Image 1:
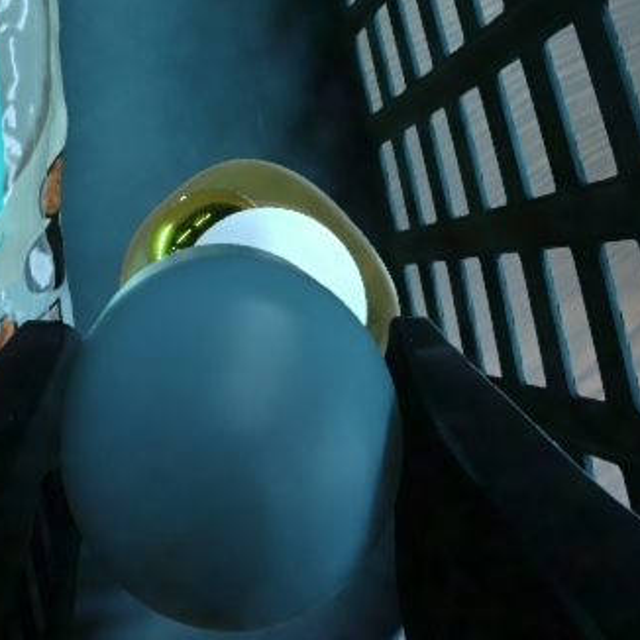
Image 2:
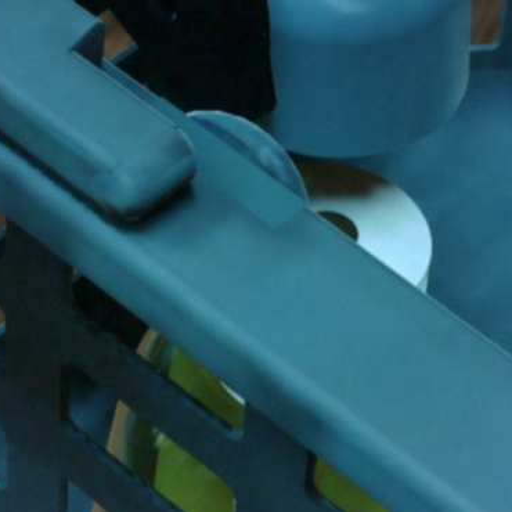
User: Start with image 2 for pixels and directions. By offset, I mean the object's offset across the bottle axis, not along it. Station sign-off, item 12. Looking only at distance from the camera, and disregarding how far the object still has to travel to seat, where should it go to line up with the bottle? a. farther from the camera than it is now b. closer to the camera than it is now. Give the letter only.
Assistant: b
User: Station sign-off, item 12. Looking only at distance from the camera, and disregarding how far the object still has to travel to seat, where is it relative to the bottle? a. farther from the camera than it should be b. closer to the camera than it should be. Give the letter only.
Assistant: a
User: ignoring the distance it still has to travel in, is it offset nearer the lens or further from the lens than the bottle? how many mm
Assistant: further from the lens, 11 mm
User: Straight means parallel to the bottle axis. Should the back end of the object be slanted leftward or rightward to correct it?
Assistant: It should be slanted rightward.
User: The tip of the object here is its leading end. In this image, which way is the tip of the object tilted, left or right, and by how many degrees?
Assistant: Right, 5 degrees
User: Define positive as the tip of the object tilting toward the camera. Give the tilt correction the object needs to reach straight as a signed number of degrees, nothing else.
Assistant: -2
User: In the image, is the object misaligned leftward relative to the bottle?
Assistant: Yes
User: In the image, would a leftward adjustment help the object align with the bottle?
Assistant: No
